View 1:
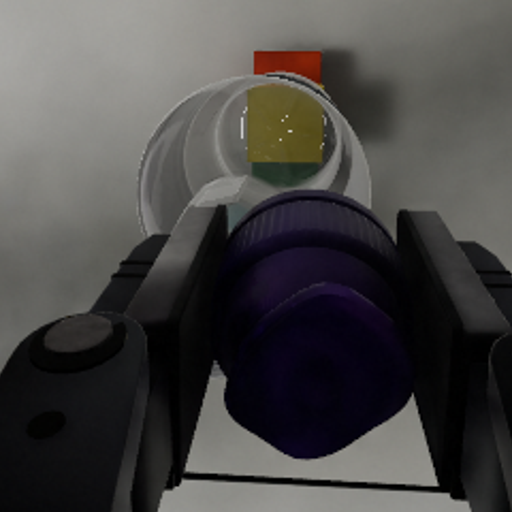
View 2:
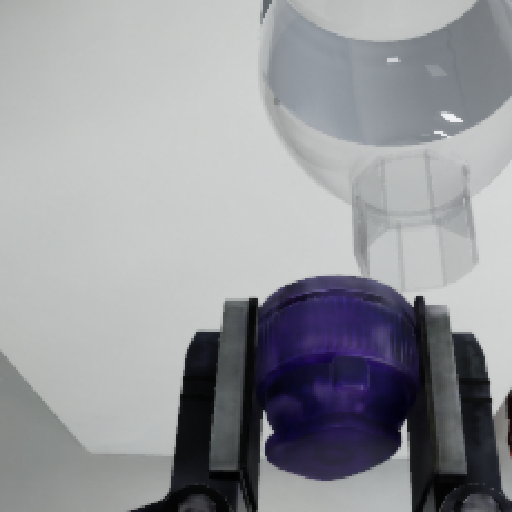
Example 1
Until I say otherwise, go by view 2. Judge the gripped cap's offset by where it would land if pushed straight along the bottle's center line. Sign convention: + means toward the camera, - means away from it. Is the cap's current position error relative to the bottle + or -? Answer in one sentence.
The error is -.

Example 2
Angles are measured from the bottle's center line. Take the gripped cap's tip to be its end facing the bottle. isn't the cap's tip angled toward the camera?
no

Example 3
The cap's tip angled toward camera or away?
away

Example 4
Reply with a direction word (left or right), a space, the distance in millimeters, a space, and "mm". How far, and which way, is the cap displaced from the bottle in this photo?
left 17.2 mm

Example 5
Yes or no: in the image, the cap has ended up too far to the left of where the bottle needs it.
Yes

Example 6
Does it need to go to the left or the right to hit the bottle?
right
